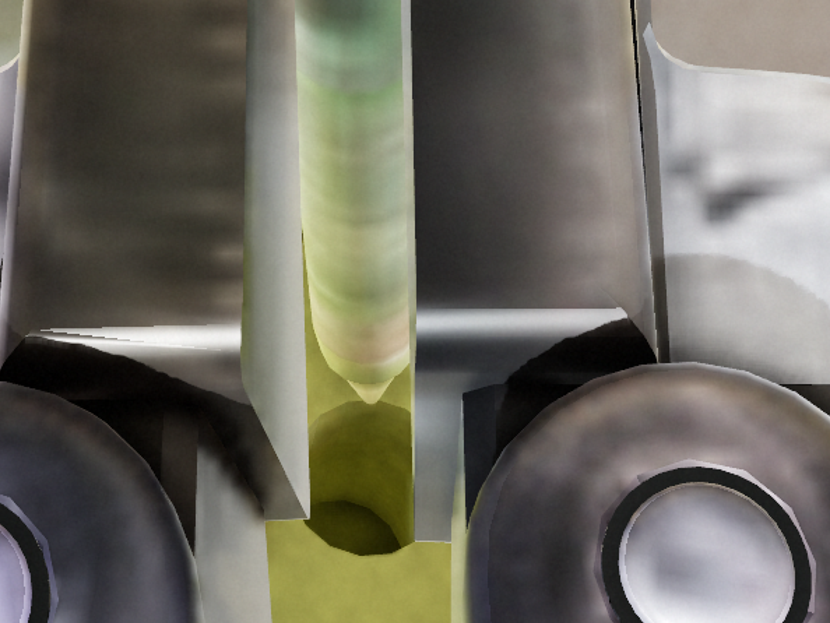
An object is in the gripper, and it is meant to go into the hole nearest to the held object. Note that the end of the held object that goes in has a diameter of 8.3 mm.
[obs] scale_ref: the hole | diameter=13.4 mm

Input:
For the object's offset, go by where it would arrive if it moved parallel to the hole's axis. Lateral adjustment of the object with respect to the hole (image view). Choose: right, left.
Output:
Right

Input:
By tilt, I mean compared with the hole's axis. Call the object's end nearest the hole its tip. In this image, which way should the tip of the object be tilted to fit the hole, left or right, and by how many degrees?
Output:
Left, 6 degrees

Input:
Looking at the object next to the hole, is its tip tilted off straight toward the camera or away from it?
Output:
Its tip is tilted off away from the camera.

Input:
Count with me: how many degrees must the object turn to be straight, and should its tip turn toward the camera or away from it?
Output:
3 degrees, toward the camera.

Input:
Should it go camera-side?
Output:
Yes.

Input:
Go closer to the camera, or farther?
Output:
Closer.

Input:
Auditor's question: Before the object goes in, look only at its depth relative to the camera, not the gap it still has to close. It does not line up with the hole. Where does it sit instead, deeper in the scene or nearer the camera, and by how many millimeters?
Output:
Deeper in the scene, 3.7 mm
